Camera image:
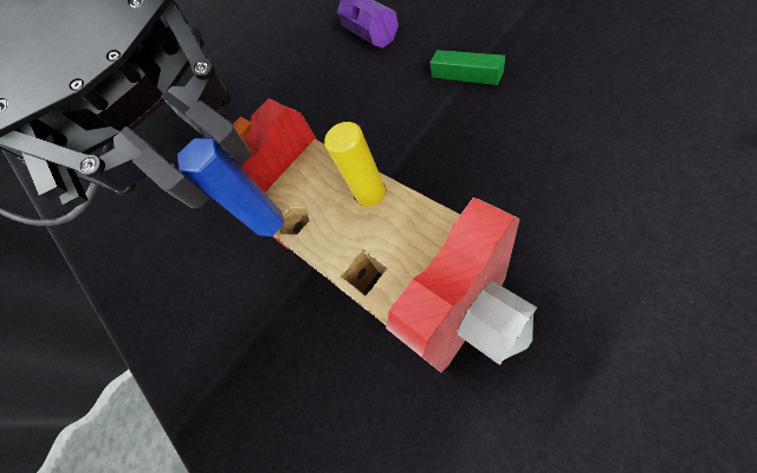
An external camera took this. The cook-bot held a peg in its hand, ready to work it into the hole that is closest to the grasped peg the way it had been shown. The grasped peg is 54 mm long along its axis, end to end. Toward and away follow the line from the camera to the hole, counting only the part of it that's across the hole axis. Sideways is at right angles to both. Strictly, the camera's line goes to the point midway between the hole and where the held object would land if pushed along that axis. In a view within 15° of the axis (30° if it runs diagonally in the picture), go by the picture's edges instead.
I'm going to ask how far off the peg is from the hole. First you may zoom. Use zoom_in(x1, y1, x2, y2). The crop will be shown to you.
zoom_in(180, 120, 340, 280)
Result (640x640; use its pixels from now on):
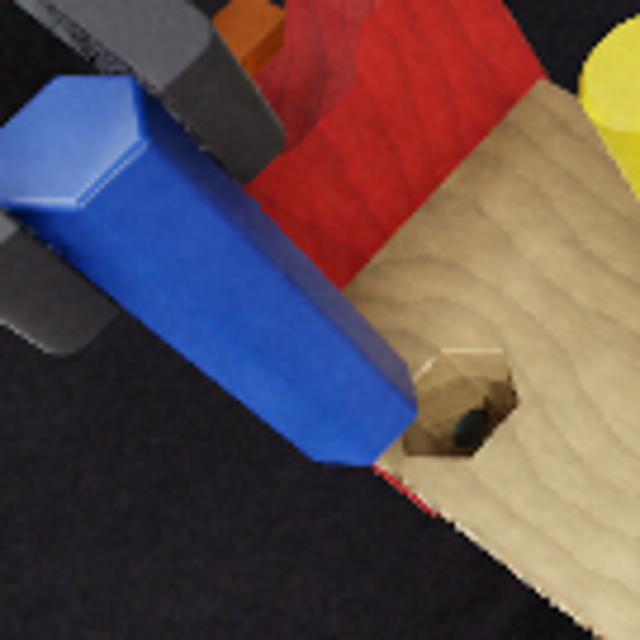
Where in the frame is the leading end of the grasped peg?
[361, 411]
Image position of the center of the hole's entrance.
[454, 403]
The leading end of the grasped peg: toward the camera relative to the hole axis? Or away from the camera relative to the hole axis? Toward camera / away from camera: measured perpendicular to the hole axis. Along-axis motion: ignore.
away
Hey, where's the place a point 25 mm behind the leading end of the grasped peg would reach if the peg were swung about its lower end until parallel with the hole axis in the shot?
[235, 303]
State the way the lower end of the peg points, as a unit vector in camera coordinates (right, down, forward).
[0.18, 0.41, 0.89]
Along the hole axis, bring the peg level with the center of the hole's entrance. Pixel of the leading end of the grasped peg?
[390, 437]
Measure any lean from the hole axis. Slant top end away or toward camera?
away
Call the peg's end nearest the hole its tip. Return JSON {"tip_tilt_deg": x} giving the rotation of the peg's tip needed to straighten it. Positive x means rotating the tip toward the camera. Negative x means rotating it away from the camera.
{"tip_tilt_deg": 4}
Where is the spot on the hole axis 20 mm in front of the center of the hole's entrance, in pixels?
[370, 322]
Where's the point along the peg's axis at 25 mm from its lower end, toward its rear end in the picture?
[249, 307]
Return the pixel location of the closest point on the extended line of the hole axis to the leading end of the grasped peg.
[427, 377]
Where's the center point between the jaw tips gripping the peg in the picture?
[135, 199]
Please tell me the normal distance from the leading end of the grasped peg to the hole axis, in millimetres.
9.3
